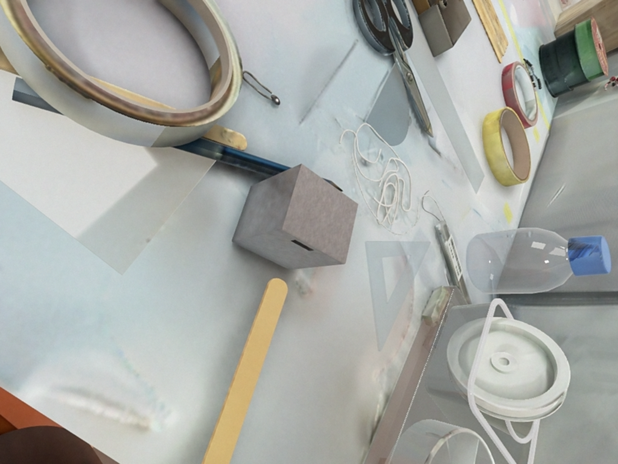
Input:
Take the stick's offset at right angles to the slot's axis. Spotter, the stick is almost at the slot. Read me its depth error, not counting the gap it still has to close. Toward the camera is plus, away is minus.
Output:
-6.7 mm
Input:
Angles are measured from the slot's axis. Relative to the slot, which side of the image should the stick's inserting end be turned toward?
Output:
Left
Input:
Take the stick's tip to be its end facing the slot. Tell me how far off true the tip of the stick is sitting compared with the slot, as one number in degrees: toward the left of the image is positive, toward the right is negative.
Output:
-4°
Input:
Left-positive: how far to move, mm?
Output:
-5.1 mm
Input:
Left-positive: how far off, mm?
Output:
5.1 mm
